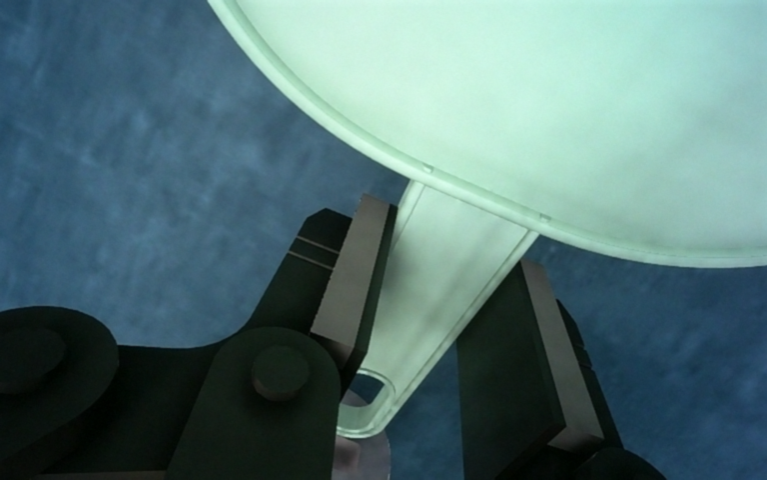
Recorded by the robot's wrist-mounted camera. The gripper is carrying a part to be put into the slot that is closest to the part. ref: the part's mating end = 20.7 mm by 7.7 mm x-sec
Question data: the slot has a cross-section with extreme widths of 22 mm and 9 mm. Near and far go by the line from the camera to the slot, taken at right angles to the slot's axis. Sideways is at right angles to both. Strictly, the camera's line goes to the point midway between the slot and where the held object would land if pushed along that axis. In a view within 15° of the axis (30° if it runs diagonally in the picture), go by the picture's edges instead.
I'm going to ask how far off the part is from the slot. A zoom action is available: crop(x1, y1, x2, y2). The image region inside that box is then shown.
crop(210, 200, 490, 480)
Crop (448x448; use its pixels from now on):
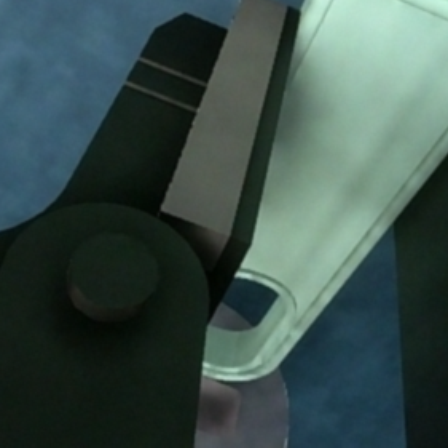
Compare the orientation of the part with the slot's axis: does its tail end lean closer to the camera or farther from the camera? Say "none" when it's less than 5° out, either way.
none
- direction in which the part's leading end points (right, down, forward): [-0.36, 0.73, 0.58]
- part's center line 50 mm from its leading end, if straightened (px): [320, 157]
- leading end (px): [204, 355]
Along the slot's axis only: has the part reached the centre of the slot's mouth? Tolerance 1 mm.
no
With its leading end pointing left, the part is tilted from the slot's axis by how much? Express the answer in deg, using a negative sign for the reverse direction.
+1
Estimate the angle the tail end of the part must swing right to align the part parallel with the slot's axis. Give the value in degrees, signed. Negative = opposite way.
-1
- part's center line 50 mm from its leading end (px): [324, 162]
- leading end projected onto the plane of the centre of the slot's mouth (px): [190, 379]
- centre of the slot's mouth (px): [177, 394]
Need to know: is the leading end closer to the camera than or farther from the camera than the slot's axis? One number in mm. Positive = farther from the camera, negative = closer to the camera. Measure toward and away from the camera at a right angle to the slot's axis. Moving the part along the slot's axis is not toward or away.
+3.4
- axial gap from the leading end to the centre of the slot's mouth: 8.3 mm
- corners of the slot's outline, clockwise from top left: [125, 348], [242, 390], [232, 441], [107, 397]
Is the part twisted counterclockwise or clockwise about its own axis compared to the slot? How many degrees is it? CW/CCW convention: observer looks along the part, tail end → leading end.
counterclockwise, 1°
